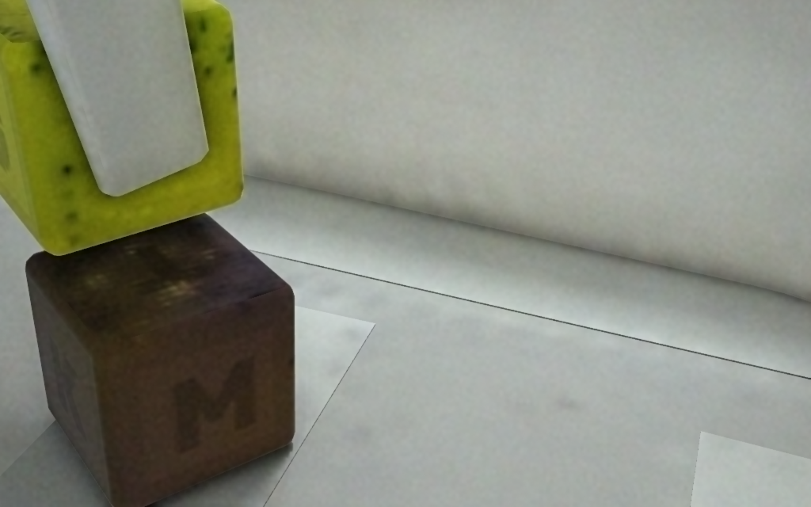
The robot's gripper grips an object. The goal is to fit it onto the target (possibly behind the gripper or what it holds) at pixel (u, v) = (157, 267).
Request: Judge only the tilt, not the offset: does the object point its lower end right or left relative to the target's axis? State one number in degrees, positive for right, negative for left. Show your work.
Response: Lower end at (114, 192)
10 mm back along its center line: (106, 142)
If it were straight, that would be at (108, 141)
The difference has a component of 2.0 px left
At about 5.86 px/mm, that's 2.0 / 5.86 = 0.3 mm
Its rear end leans asin(0.3 / 10) = 2° that way, so its lower end points right
So: 2
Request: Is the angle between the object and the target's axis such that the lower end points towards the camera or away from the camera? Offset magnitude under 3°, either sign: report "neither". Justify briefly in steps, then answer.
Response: If it were straight, the object would be seen about 64° from end-on
It's seen about 63° from end-on
Its rear end leans 64 - 63 = 1° towards the camera, so its lower end points away from the camera
So: neither
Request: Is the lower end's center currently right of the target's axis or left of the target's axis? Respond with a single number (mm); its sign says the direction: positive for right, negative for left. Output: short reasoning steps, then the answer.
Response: Lower end at (114, 192), target at (157, 267)
Gap along the axis ≈ 8.0 mm
Pushed straight on, it lands at (118, 230)
Its miss has a component of 35.0 px left
Scale that way ≈ 5.71 px/mm
Offset = 35.0 / 5.71 = 6.1 mm
So: -6.1
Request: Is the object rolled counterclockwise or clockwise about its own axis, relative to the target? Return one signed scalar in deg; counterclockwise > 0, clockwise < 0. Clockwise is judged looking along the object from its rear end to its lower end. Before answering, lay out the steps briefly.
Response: Across its lower end, its midline runs from (15, 219) to (203, 167)
Matched to the target, that would run from (15, 219) to (202, 167)
So it's rolled about 0°
So: 0
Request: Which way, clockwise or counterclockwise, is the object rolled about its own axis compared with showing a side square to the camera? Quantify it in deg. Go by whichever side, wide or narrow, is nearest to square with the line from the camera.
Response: Counterclockwise, 18°
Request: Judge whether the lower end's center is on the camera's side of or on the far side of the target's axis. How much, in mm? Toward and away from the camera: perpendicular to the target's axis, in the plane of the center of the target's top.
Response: Far side, 15.2 mm
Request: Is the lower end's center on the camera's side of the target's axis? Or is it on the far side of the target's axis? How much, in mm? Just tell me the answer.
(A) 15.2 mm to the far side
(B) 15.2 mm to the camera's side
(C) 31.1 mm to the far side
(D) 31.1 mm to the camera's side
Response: A
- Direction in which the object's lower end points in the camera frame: [-0.03, 0.85, 0.52]
